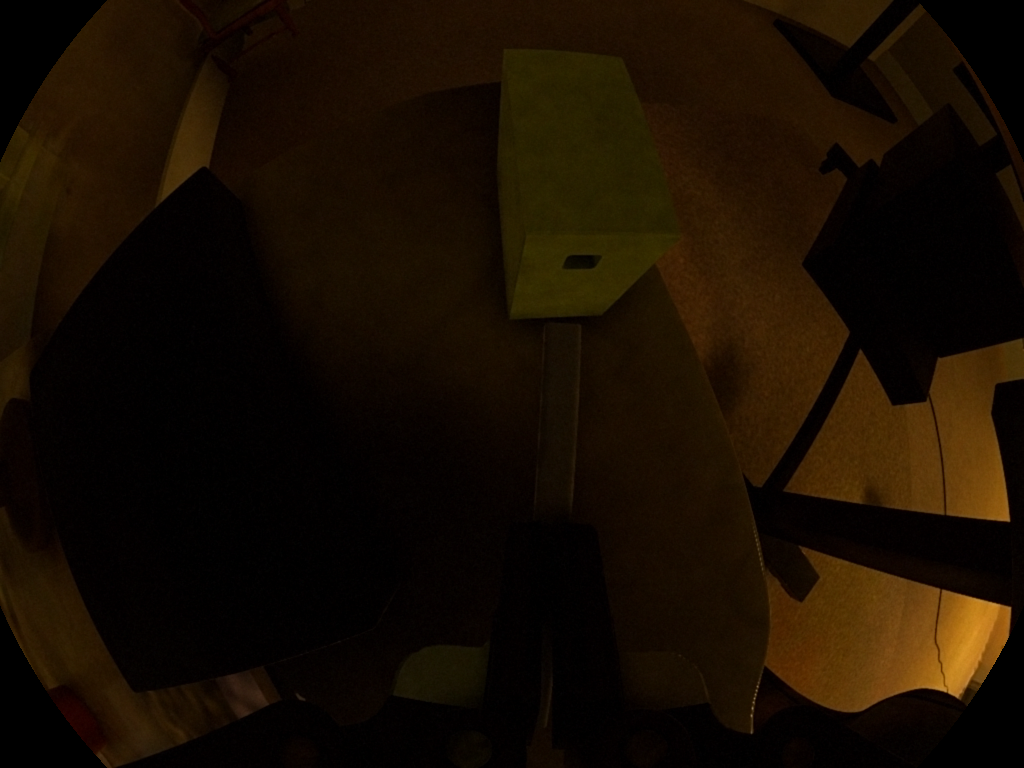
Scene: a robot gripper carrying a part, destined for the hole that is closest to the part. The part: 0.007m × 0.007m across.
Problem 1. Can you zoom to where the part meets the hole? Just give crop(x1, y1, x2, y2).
crop(430, 220, 700, 490)
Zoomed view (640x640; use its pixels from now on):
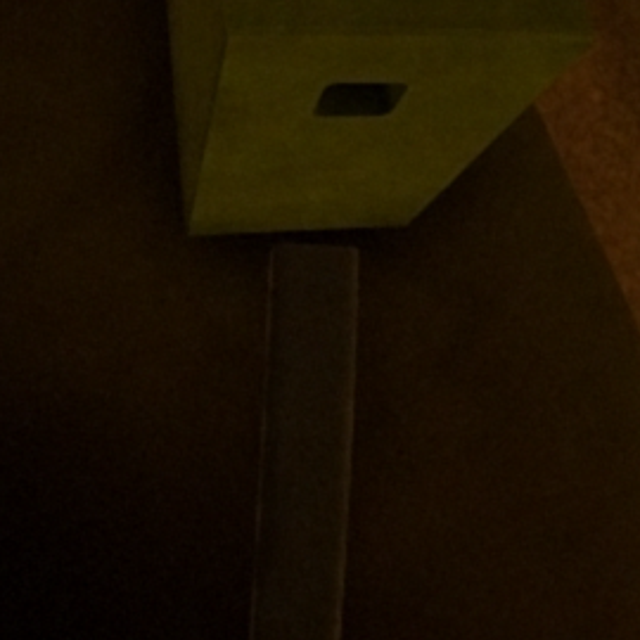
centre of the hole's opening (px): [359, 100]
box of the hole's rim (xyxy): [310, 82, 411, 117]
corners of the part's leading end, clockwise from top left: [274, 241], [360, 247], [348, 265], [268, 260]
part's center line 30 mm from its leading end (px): [294, 615]
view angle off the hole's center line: 67.2°
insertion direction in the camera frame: [-0.08, -0.99, 0.10]
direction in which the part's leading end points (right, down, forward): [0.06, -1.00, 0.08]
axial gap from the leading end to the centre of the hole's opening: 14.6 mm
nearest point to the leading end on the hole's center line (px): [379, 255]
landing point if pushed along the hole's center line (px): [294, 94]
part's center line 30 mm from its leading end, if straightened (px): [344, 615]
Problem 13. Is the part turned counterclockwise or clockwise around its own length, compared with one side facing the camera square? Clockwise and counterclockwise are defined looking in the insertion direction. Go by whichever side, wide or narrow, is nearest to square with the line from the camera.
clockwise
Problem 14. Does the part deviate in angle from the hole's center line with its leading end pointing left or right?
right
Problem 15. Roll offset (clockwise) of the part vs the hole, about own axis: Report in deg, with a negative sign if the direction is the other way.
-4.6
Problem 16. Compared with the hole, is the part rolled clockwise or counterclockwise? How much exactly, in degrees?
counterclockwise, 4.6°
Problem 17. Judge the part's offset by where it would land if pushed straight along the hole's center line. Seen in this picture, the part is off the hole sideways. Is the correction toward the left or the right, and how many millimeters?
Toward the right, 5.7 mm
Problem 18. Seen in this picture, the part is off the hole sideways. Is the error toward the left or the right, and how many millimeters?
Toward the left, 5.7 mm
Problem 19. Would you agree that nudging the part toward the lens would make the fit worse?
Yes
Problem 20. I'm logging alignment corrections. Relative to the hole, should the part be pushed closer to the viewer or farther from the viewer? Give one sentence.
It should be pushed farther from the viewer.
